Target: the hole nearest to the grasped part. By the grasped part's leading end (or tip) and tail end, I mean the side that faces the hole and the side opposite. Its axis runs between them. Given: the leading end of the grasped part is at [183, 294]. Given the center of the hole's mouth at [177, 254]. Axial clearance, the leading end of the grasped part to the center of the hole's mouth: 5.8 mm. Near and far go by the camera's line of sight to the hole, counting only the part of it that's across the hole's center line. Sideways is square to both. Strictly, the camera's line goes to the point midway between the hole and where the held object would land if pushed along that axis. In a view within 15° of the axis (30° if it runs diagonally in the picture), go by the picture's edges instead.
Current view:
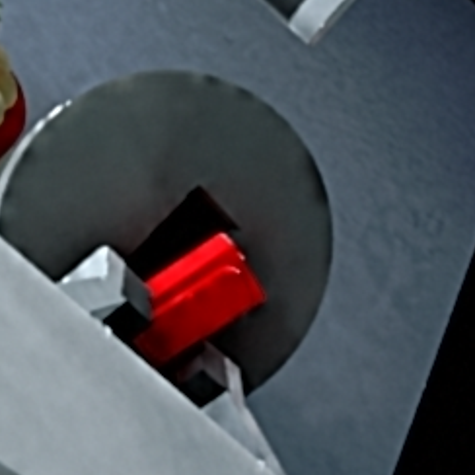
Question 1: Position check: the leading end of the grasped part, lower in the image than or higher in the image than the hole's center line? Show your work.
Leading end at [183, 294], hole at [177, 254]
Gap along the axis ≈ 5.8 mm
Pushed straight in, it lands at [176, 290]
Its miss has a component of 32.0 px toward the bottom of the picture
Scale that way ≈ 4.0 px/mm
Offset = 32.0 / 4.0 = 8.0 mm
Answer: lower
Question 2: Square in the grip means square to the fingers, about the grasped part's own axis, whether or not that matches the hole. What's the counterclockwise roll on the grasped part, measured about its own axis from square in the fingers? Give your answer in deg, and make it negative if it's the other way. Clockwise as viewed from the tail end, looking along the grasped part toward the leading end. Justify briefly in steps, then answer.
Across its leading end, its midline runs from [129, 330] to [237, 258]
Square in the fingers, that would run from [137, 339] to [230, 249]
So it's rolled about 12° clockwise
Answer: -12
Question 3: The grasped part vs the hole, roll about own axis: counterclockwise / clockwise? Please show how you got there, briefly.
Across its leading end, its midline runs from [129, 330] to [237, 258]
Matched to the hole, that would run from [137, 338] to [231, 249]
So it's rolled about 11° clockwise
Answer: clockwise
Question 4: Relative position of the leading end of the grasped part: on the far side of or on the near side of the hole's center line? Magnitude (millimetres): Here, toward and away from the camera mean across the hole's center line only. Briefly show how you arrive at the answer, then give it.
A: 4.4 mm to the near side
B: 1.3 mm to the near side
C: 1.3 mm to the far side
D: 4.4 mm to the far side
Leading end at [183, 294], hole at [177, 254]
Gap along the axis ≈ 5.8 mm
Pushed straight in, it lands at [176, 290]
Its miss has a component of 16.6 px to the far side
Scale that way ≈ 3.78 px/mm
Offset = 16.6 / 3.78 = 4.4 mm
Answer: D
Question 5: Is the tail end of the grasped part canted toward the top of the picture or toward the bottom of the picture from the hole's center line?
down
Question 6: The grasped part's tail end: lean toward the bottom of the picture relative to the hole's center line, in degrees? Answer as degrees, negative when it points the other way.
+10
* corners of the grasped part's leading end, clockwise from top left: [111, 305], [221, 232], [253, 283], [147, 354]
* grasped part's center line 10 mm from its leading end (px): [193, 309]
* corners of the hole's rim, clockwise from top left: [199, 183], [242, 230], [155, 323], [108, 278]
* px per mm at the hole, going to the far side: 3.8
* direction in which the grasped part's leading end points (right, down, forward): [-0.23, -0.34, 0.91]
